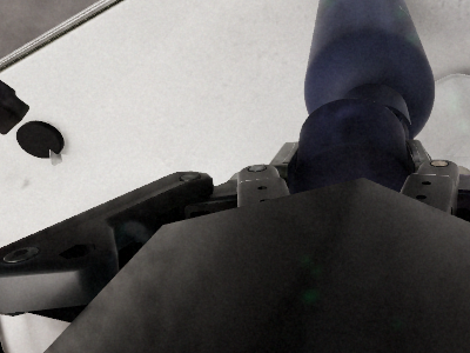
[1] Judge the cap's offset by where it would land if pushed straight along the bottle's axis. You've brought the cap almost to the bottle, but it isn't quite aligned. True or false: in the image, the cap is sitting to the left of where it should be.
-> True
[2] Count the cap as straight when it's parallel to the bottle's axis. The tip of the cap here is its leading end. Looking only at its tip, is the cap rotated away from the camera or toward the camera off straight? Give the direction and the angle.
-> Toward the camera, 8°
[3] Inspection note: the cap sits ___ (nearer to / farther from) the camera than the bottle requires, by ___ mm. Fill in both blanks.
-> Nearer to, 15.3 mm
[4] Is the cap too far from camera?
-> No
